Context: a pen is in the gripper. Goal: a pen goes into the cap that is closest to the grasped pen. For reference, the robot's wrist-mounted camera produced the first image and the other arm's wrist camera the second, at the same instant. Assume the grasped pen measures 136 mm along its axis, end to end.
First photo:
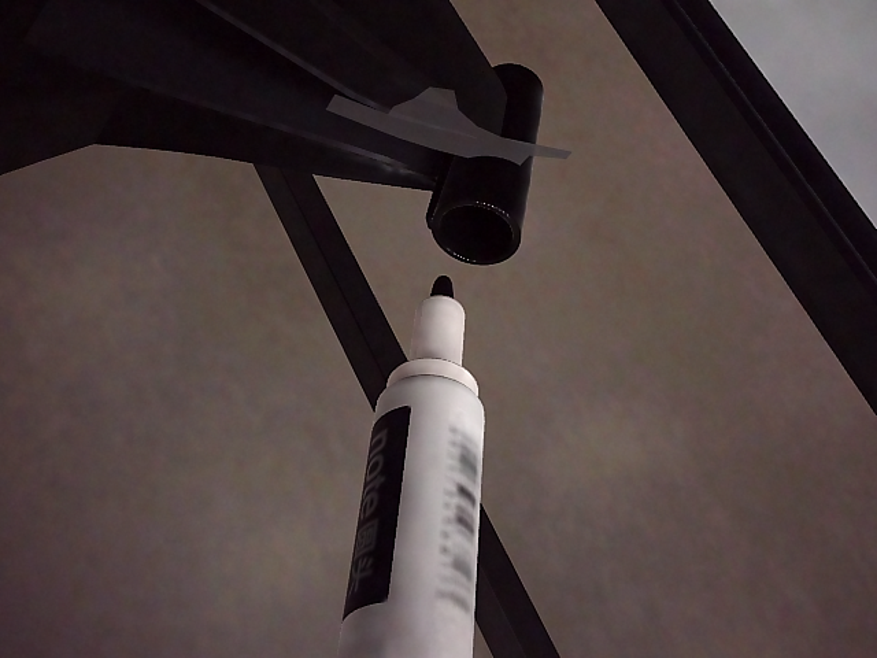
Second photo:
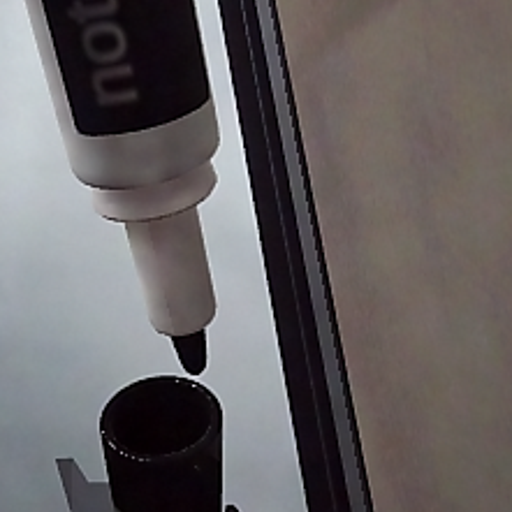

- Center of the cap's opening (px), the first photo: (475, 234)
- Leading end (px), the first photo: (443, 277)
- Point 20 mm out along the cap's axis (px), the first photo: (450, 332)
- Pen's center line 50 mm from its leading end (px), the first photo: (415, 558)
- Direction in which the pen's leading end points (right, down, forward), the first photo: [0.07, -0.71, 0.70]
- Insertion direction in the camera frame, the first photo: [0.20, -0.76, 0.62]
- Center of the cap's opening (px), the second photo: (161, 415)
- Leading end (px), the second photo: (197, 373)
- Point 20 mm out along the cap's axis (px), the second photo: (150, 271)
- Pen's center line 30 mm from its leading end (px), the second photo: (139, 123)
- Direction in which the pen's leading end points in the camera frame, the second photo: [0.17, 0.90, 0.40]
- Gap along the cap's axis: 7 mm
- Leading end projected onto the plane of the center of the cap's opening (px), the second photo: (199, 422)
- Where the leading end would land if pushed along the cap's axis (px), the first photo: (452, 244)

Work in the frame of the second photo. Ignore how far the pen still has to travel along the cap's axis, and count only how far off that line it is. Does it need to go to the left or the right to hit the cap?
left

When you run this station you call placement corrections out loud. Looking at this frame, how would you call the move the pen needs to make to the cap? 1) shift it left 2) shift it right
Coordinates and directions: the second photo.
1

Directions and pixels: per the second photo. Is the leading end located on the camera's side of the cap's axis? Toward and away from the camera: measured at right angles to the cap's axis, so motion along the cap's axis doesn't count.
Yes

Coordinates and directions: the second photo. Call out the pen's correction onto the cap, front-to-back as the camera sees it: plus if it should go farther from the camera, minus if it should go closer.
+2 mm

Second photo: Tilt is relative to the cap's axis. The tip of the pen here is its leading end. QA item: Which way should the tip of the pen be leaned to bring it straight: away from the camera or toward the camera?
The tip should be leaned 4° away from the camera.

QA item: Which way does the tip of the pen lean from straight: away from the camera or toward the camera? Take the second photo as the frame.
The tip leans 4° toward the camera.

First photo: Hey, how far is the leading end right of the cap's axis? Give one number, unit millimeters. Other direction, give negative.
-3
